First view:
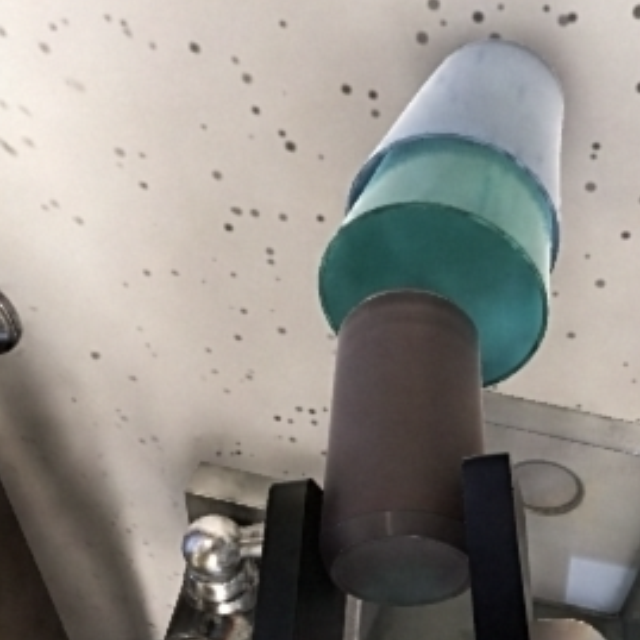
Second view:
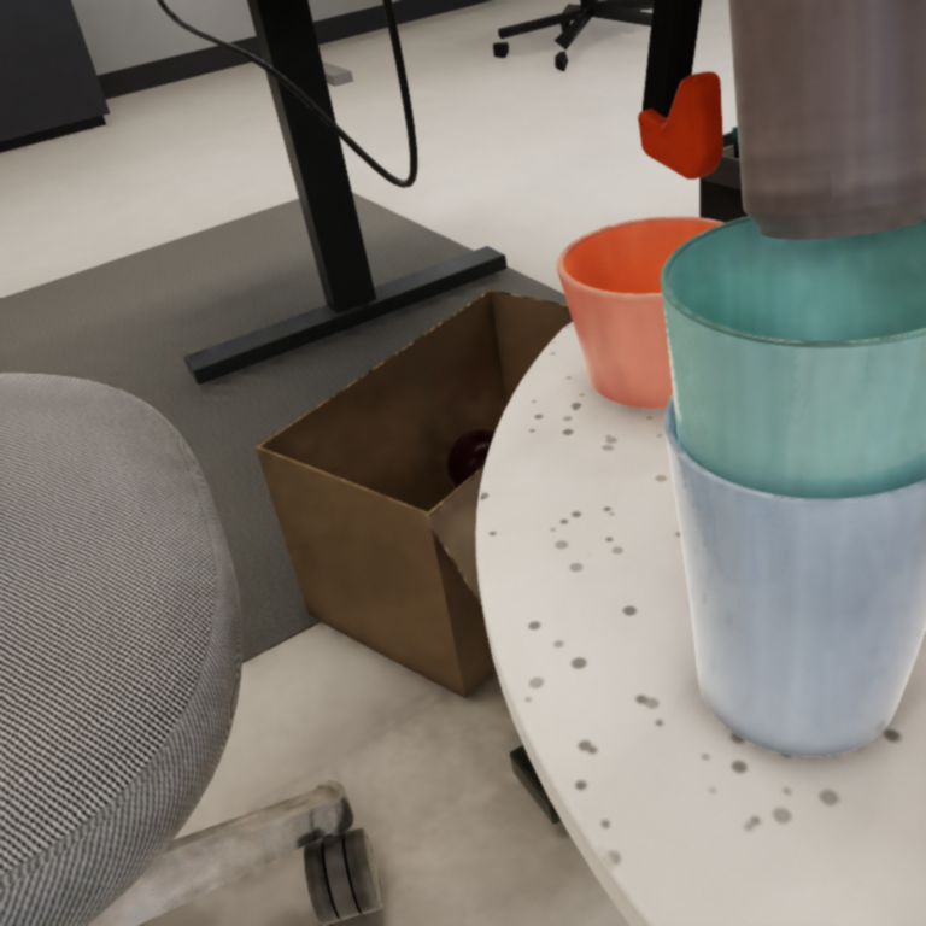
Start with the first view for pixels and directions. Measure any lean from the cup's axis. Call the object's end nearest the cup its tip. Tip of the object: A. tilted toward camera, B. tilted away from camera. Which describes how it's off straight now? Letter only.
A
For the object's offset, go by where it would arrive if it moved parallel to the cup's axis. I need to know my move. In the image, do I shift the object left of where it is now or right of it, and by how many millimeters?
Right of it, 2.5 mm
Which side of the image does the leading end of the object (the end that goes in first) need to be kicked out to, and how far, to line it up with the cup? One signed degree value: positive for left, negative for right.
-13°
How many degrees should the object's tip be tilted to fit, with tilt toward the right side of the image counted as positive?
13°
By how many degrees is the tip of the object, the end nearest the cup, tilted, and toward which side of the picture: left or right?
13° to the left
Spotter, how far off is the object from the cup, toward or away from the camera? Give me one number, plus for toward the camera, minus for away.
-1.4 mm
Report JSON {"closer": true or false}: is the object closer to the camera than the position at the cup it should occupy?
{"closer": false}
